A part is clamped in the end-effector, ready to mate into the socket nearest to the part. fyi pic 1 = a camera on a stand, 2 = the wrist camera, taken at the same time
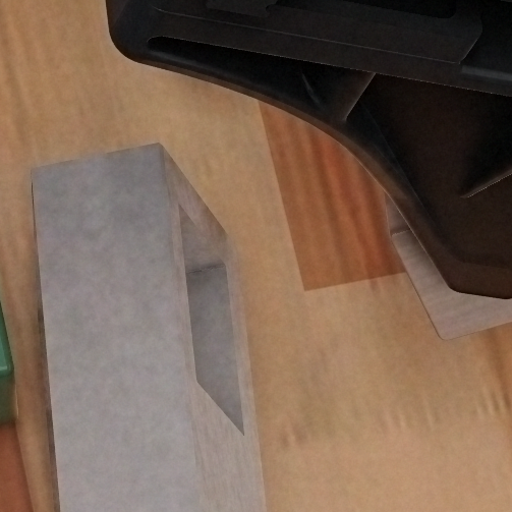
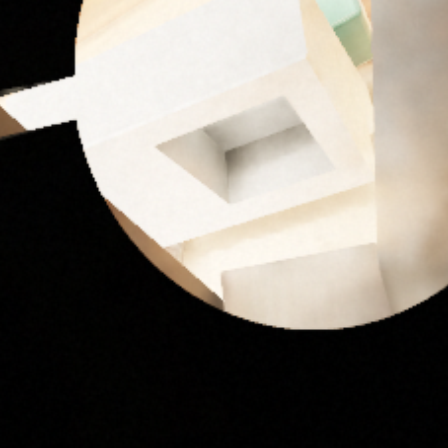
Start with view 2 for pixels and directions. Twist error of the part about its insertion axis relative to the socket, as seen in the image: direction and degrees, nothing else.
clockwise 20.6°
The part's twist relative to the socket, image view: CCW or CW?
CW
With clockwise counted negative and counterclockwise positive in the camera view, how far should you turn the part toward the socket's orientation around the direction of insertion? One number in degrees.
+20.6°
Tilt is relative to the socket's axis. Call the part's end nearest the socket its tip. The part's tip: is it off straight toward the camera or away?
Away, by 5.0°.
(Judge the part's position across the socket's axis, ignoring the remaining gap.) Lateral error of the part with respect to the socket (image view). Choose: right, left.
Right
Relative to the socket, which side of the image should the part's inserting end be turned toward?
Right
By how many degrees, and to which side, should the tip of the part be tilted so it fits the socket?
3.3° to the right
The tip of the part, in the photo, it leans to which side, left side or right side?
left
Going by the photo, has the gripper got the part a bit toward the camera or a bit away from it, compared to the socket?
A bit toward the camera, 6 mm.
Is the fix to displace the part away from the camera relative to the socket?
Yes
